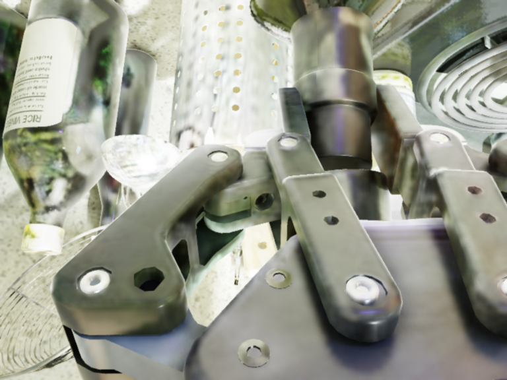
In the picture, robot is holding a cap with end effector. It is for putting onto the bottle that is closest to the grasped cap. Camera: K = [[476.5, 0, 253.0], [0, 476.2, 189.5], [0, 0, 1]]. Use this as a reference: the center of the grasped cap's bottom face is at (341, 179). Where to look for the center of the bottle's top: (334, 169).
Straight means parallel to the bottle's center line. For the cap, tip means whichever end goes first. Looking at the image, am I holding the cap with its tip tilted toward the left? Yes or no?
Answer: Yes
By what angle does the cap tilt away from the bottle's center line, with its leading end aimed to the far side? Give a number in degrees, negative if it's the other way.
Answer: -7
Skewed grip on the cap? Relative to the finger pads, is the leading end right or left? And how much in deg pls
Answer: Hard to tell from this view: probably between 25° left and 8° right. A closer look or another angle would help.
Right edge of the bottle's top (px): (373, 168)
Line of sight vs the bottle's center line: 69°
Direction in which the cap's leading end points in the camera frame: [-0.02, -0.98, 0.20]
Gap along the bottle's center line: 3.5 mm
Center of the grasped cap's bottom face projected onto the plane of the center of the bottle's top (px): (340, 169)
